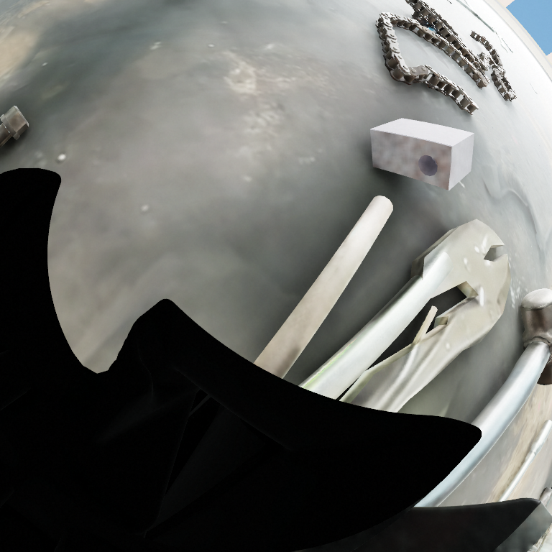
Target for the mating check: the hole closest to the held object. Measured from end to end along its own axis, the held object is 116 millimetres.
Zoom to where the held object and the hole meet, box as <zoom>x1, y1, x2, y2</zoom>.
<zoom>280, 110, 460, 290</zoom>
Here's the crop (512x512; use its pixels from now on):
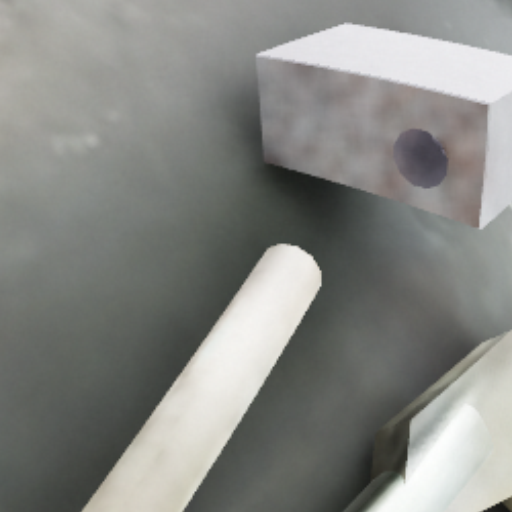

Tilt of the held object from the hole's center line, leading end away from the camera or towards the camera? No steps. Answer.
Away

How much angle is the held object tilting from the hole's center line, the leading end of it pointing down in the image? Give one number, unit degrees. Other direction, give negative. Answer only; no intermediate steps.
-15

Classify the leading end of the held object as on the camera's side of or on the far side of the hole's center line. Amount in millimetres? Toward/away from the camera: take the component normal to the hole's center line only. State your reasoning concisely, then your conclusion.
Leading end at (294, 266), hole at (420, 158)
Gap along the axis ≈ 36.1 mm
Pushed straight in, it lands at (402, 192)
Its miss has a component of 33.2 px away from the camera
Scale that way ≈ 4.35 px/mm
Offset = 33.2 / 4.35 = 7.6 mm
Answer: Far side, 7.6 mm

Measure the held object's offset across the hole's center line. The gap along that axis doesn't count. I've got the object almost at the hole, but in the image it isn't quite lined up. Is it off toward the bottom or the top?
bottom

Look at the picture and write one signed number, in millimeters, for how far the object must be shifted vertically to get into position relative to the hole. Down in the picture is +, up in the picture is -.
-3.3 mm
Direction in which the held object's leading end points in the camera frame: [0.59, -0.71, 0.38]
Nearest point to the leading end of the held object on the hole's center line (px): (311, 228)
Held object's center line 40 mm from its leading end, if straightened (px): (111, 391)
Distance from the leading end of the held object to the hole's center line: 8.3 mm
